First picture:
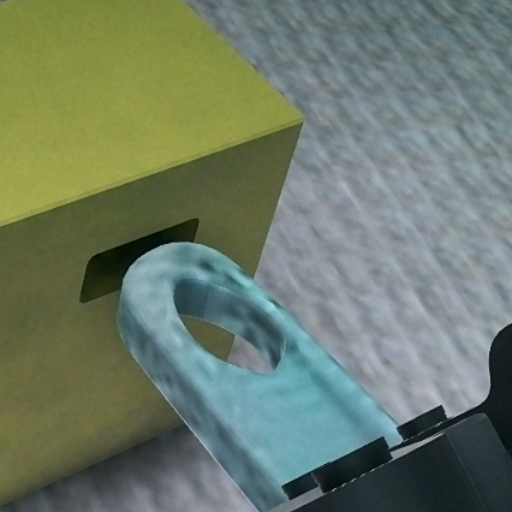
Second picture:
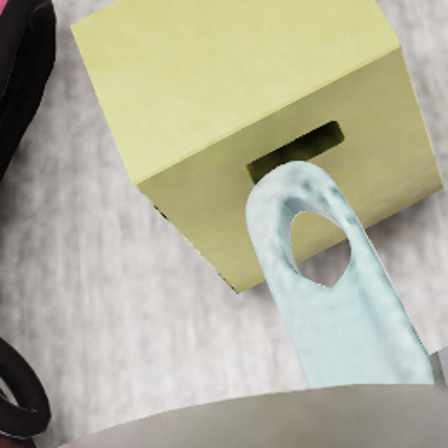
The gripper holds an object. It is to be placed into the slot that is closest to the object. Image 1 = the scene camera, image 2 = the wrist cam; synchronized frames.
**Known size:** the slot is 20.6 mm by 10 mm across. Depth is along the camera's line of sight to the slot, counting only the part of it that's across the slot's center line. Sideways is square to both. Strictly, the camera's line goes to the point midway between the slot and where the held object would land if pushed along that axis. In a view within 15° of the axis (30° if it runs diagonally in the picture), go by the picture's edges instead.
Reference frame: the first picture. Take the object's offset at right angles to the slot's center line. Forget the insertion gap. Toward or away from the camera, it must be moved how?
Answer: Away from the camera
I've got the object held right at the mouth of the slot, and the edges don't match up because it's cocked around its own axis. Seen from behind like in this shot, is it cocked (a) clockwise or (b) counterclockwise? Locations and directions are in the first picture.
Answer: b
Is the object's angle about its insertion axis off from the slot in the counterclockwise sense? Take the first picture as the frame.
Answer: Yes.
